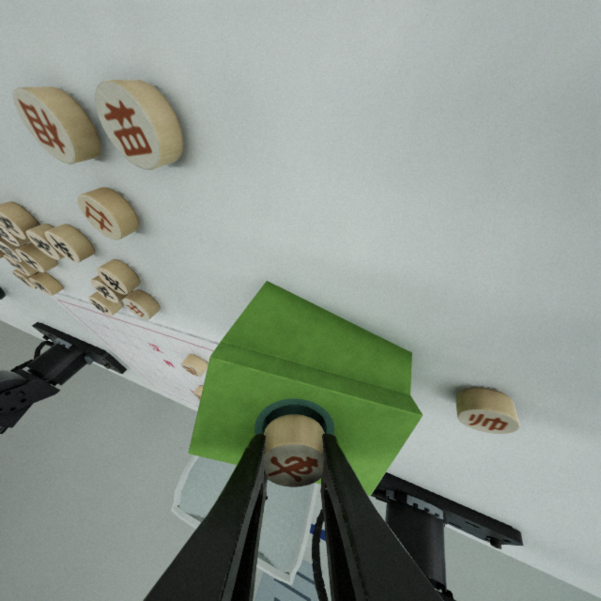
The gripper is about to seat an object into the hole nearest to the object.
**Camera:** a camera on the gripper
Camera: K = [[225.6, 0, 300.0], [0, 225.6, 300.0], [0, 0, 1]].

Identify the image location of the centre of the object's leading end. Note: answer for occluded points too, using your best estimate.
[294, 434]
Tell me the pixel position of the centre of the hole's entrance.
[294, 430]
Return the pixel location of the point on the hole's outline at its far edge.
[293, 453]
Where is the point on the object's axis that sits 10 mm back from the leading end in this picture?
[293, 460]
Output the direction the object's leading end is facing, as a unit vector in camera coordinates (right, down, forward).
[-0.01, -0.39, 0.92]
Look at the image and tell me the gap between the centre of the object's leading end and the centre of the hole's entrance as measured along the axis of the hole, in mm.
3
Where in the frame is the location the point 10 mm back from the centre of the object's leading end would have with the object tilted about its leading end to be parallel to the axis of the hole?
[293, 459]
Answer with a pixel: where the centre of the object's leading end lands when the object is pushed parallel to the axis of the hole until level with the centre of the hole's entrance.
[294, 428]
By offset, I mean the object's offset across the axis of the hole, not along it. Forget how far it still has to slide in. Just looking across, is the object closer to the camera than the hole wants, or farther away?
closer
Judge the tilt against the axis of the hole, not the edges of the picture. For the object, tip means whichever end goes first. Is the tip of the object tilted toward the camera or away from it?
toward
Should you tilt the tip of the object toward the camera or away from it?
away
